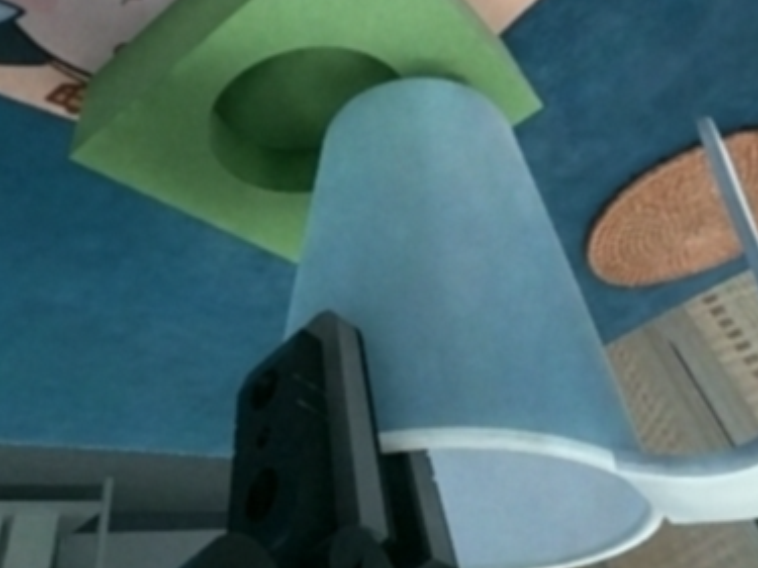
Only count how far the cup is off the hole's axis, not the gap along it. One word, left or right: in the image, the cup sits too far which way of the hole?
right
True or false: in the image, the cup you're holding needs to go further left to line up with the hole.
True
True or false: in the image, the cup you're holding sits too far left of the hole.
False
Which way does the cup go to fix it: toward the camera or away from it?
Toward the camera, 14.3 mm.
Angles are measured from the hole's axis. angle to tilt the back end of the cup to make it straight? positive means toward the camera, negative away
-6°
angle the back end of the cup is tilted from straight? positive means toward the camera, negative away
+6°
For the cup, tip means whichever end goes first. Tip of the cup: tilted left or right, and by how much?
Right by 11°
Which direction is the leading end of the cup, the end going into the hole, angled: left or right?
right
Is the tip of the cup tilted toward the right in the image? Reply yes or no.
yes
